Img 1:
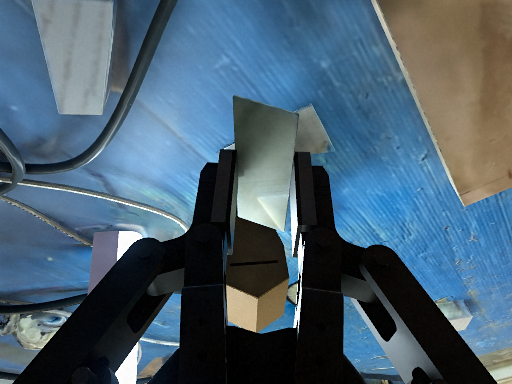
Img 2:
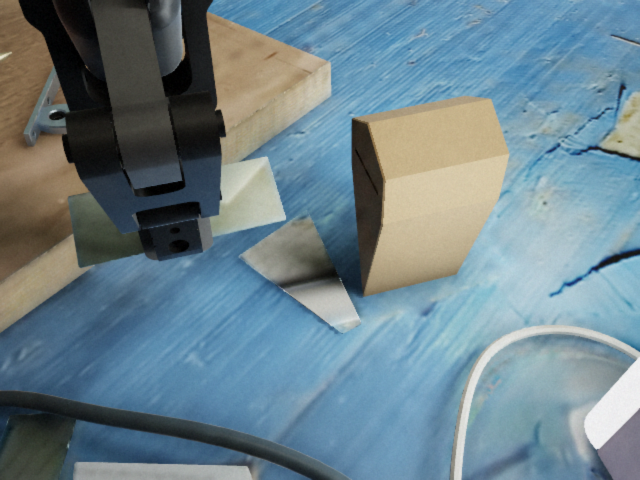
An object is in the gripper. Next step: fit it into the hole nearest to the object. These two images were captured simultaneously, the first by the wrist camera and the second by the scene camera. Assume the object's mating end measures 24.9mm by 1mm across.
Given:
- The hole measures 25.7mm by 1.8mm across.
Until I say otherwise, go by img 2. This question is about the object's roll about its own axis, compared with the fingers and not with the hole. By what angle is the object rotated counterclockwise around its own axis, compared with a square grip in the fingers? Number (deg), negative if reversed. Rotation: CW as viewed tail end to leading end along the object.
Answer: -22

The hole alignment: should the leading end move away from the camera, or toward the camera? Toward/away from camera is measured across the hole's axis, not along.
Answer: Toward

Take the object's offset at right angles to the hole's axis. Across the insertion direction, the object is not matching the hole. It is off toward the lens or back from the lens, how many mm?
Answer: Back from the lens, 4 mm.

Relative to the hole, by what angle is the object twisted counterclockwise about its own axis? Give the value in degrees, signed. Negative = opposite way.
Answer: -29
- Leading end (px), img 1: (260, 224)
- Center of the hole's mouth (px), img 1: (253, 263)
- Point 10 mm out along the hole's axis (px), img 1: (254, 252)
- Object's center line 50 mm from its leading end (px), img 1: (263, 147)
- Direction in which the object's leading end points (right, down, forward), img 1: [-0.01, 0.66, 0.75]
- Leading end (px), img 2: (277, 187)
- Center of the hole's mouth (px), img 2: (366, 170)
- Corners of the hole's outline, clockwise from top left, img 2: (355, 146), (378, 192), (377, 195), (355, 150)
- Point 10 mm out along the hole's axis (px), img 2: (338, 176)
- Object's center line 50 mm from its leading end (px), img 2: (134, 218)
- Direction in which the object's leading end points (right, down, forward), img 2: [0.96, -0.22, 0.16]
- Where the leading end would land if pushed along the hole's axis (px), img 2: (363, 169)
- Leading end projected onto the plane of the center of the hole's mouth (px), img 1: (259, 259)

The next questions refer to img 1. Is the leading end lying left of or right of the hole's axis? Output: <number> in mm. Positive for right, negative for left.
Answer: 3

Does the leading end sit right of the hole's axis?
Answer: Yes
